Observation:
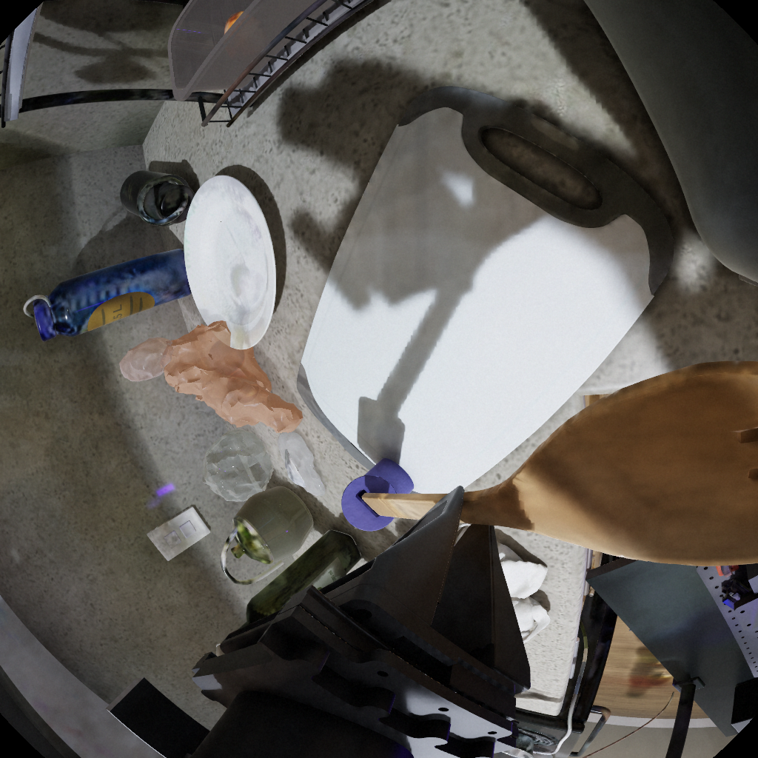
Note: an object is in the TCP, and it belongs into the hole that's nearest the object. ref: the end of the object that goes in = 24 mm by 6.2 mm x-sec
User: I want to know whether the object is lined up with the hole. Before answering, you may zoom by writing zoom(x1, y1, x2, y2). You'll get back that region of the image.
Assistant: zoom(320, 440, 420, 540)
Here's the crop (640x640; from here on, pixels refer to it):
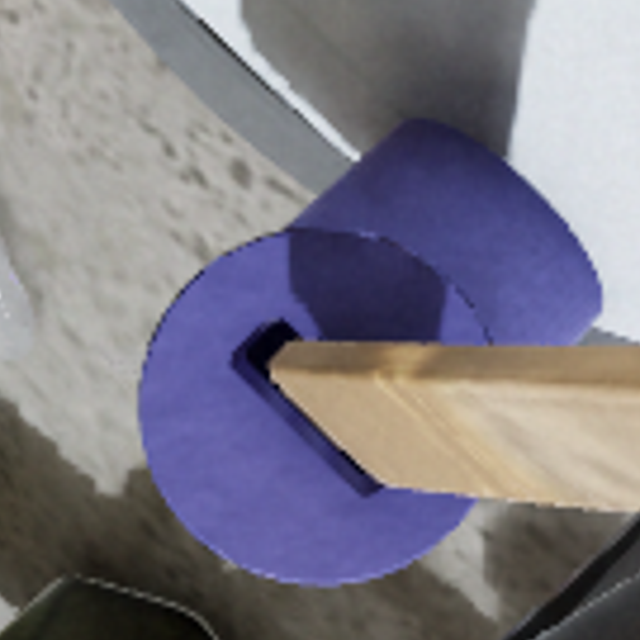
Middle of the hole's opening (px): (320, 406)
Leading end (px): (334, 412)
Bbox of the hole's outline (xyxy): [223, 310, 418, 502]
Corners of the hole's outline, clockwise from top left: (223, 360), (275, 310), (418, 452), (366, 502)
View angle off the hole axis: 3°
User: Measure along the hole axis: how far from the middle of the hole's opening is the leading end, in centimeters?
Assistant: Hard to tell when looking along the axis: roughly 0 to 2.2 cm. A side view would settle it.
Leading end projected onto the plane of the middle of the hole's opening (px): (334, 411)
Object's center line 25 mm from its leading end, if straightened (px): (330, 421)
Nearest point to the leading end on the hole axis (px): (320, 408)
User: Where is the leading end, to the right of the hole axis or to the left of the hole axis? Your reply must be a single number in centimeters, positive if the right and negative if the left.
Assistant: 0.2
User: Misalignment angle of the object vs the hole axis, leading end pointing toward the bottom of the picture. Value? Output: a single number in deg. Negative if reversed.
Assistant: 1
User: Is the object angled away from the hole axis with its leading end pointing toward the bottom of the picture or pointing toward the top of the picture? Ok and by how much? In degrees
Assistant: 1° down
